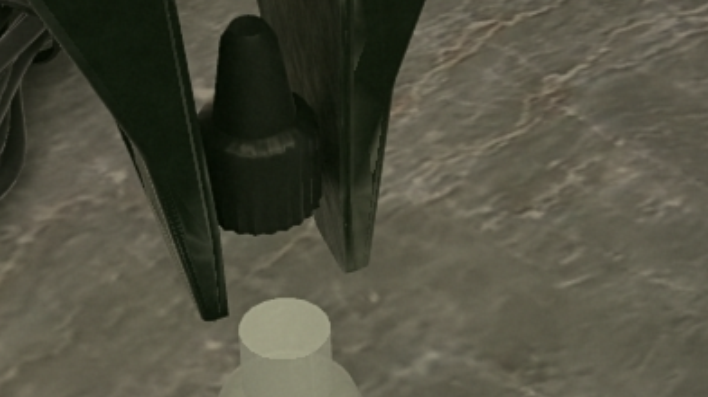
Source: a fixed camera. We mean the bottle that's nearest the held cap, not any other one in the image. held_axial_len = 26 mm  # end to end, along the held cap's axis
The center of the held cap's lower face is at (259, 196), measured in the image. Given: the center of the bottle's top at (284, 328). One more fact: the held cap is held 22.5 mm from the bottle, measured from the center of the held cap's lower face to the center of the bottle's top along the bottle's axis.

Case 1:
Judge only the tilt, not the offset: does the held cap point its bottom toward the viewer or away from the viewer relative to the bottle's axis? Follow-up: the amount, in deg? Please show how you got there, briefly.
Bottom at (259, 196)
20 mm back along its center line: (250, 63)
If it were straight, that would be at (251, 65)
The difference has a component of 1.4 px away from the viewer
At about 5.14 px/mm, that's 1.4 / 5.14 = 0.3 mm
Its tail end leans asin(0.3 / 20) = 1° that way, so its bottom points toward the viewer
=> 1 deg toward

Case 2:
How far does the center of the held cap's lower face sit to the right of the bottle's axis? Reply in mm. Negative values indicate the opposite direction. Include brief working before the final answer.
Bottom at (259, 196), bottle at (284, 328)
Gap along the axis ≈ 22.5 mm
Pushed straight on, it lands at (268, 332)
Its miss has a component of 16.4 px to the left
Scale that way ≈ 7.89 px/mm
Offset = 16.4 / 7.89 = 2.1 mm
=> -2.1
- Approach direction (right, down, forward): [0.07, 0.76, 0.64]
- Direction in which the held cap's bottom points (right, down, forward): [0.07, 0.77, 0.63]
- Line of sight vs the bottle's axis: 48 deg
